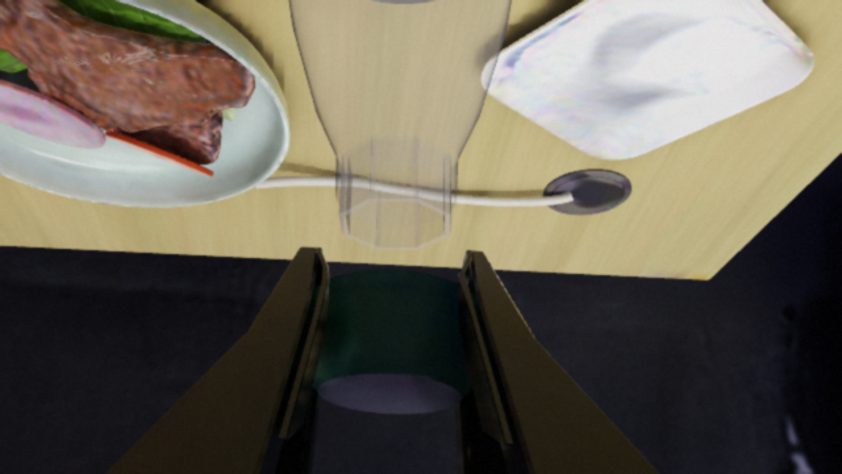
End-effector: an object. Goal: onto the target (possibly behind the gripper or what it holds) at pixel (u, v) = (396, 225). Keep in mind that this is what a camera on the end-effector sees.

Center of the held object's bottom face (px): (394, 302)
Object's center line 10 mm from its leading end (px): (392, 351)
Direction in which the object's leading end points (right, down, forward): [0.04, -0.89, 0.45]
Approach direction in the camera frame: [0.00, -0.89, 0.45]
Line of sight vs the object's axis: 68°
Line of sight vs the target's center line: 62°
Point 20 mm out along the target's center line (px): (394, 314)
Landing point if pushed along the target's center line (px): (396, 219)

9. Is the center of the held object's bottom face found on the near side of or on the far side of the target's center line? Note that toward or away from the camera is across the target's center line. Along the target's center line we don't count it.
Near side

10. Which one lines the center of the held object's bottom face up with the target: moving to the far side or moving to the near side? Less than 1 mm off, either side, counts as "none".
Far side

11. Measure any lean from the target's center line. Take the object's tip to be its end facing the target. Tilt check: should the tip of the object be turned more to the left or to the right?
left

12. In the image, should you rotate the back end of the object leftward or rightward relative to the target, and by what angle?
Rightward, 2°
